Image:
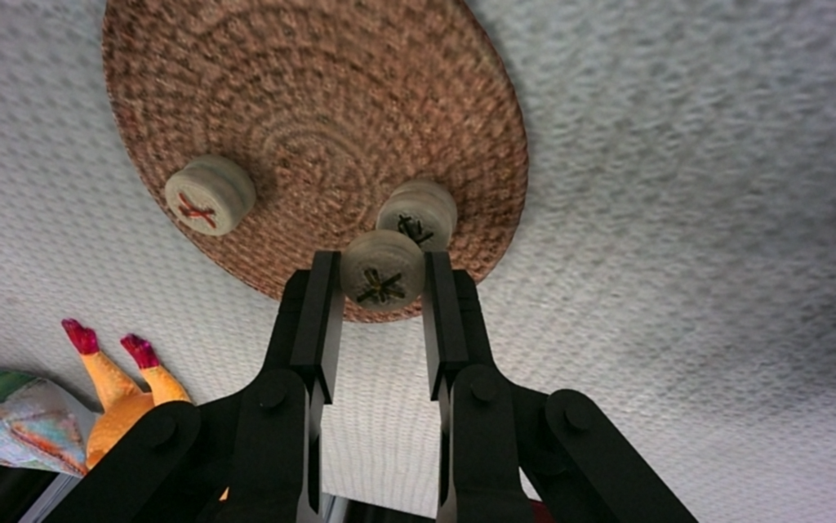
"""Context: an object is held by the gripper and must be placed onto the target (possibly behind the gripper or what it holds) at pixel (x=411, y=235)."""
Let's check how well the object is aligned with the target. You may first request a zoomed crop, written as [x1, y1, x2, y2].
[280, 140, 500, 360]
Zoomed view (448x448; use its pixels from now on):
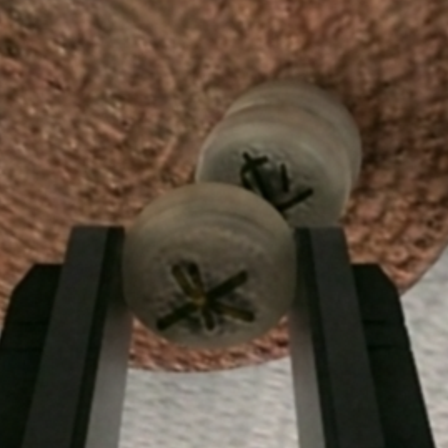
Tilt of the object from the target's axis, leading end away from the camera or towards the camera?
away
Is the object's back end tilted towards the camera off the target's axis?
yes
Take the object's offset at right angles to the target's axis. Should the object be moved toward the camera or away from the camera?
toward the camera
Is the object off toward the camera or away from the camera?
away from the camera
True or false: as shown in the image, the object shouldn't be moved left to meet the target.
True
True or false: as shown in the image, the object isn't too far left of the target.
False
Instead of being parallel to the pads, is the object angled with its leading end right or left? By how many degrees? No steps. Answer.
0 degrees
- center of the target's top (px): [268, 194]
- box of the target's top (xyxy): [194, 128, 343, 251]
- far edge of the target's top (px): [249, 247]
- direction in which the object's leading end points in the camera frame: [-0.07, -0.52, 0.85]
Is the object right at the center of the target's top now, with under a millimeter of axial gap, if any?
no
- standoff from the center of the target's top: 14.2 mm
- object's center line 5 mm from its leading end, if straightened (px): [202, 275]
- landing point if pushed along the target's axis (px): [231, 198]
